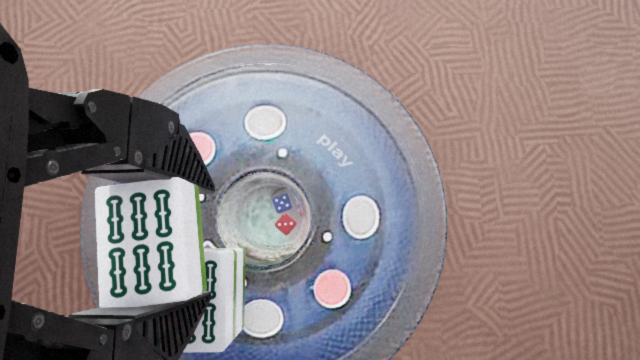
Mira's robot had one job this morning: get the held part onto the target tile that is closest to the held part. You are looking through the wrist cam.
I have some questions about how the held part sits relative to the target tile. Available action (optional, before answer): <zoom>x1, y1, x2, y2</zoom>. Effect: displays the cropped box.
<zoom>30, 30, 360, 360</zoom>
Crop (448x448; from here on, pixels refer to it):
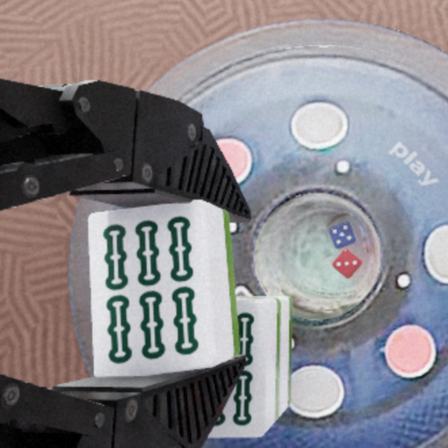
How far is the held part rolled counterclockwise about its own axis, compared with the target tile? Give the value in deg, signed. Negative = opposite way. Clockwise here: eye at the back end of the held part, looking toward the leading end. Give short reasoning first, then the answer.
Across its leading end, its midline runs from [178, 215] to [188, 363]
Matched to the target tile, that would run from [187, 215] to [179, 363]
So it's rolled about 7° counterclockwise
=> 7
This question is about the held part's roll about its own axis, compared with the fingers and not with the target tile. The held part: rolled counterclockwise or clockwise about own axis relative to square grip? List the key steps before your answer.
Across its leading end, its midline runs from [178, 215] to [188, 363]
Square in the fingers, that would run from [187, 215] to [179, 363]
So it's rolled about 7° counterclockwise
=> Counterclockwise
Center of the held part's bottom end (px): [183, 287]
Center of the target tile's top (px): [217, 368]
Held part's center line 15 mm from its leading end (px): [164, 288]
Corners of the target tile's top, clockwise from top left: [172, 300], [267, 299], [264, 439], [165, 439]
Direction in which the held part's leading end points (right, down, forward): [0.00, 0.15, 0.99]
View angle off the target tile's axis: 20 degrees
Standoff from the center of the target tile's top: 20.5 mm
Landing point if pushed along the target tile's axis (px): [204, 287]
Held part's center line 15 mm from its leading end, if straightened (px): [164, 288]
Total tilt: 1 degree
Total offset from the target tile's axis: 30.3 mm
